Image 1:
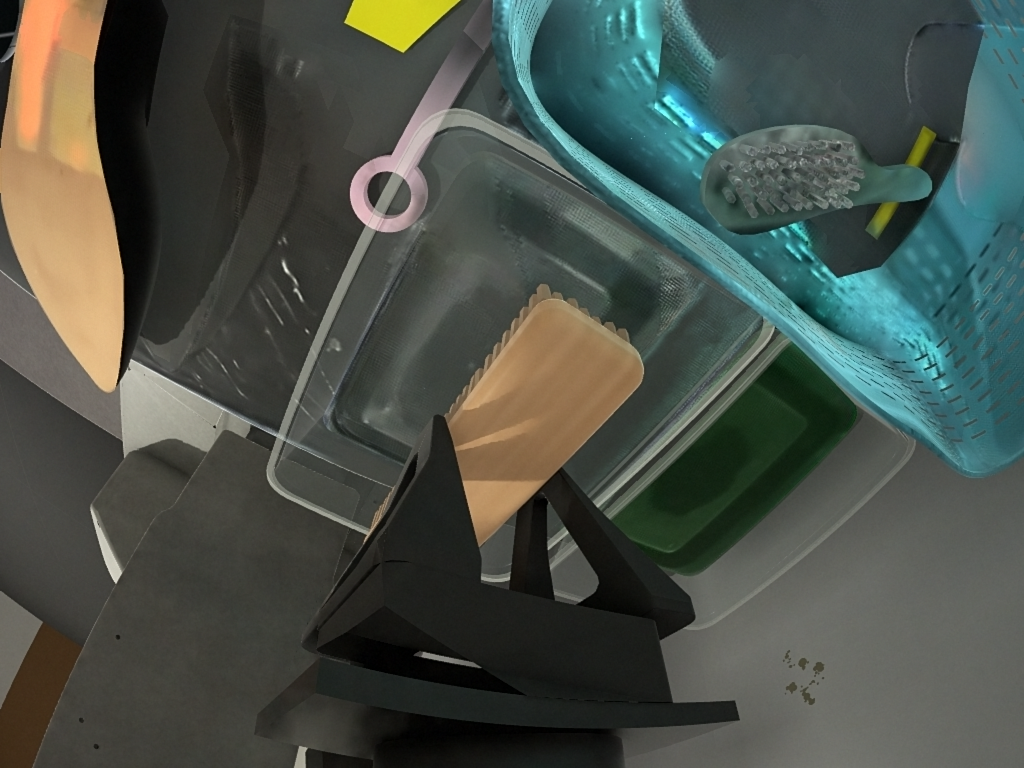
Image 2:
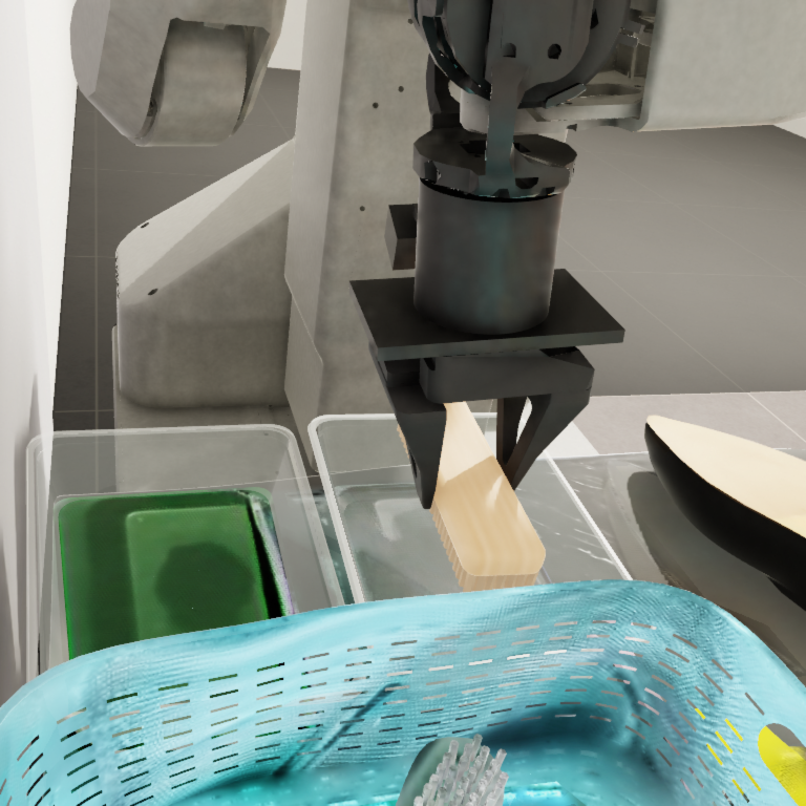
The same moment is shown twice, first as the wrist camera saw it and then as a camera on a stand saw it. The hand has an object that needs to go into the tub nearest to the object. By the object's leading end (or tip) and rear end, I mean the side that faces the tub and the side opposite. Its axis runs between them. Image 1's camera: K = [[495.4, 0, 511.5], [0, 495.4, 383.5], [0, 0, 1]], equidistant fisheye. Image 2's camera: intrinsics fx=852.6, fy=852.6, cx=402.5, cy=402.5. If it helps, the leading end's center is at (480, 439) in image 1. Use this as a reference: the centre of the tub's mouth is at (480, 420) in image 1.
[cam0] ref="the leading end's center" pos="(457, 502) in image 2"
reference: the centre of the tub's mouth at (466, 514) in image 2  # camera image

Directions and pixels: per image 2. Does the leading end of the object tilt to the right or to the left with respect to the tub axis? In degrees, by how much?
Left, 1 degree

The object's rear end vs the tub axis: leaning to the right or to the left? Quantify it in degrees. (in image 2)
Right, 1 degree

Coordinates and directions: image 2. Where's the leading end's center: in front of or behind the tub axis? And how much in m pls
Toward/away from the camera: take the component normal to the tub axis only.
Behind, 0.004 m
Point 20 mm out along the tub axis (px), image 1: (475, 457)
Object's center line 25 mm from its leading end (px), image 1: (472, 487)
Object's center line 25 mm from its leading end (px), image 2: (467, 461)
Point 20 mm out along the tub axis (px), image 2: (474, 481)
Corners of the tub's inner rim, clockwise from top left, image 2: (310, 415), (519, 414), (671, 644), (383, 670)
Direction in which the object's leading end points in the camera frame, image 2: [-0.17, 0.85, 0.51]
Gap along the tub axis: 0.003 m
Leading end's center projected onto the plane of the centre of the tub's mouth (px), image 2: (456, 506)
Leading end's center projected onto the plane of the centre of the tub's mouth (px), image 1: (480, 434)

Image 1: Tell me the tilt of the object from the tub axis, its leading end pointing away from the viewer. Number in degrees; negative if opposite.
+1
